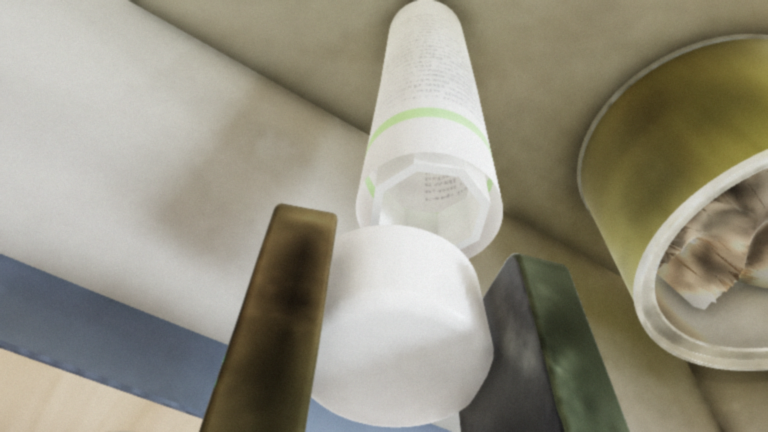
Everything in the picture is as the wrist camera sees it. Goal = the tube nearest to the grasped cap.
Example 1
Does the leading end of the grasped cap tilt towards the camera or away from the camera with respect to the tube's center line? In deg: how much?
Away, 4°
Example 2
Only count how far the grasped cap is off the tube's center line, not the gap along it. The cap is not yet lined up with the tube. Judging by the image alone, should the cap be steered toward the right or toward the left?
Toward the right
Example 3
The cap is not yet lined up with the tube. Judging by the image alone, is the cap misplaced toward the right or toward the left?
Toward the left
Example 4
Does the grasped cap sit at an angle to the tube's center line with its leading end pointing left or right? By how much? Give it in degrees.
Left, 3°
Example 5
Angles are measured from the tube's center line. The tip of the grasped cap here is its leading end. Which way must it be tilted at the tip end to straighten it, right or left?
right
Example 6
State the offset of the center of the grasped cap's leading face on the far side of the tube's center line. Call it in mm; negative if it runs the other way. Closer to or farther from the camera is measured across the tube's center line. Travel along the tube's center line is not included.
3.4
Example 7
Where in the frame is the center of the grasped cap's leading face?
[392, 293]
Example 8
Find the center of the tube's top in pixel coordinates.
[428, 214]
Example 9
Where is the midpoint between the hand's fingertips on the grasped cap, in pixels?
[401, 283]
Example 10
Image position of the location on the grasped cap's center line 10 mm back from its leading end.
[392, 347]
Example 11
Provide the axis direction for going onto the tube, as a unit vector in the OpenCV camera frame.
[0.06, -0.60, 0.80]
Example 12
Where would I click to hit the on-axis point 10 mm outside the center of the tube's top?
[429, 255]
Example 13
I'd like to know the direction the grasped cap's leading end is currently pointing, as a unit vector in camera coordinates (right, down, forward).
[0.01, -0.55, 0.84]
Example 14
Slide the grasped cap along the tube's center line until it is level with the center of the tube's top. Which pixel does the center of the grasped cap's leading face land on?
[396, 230]
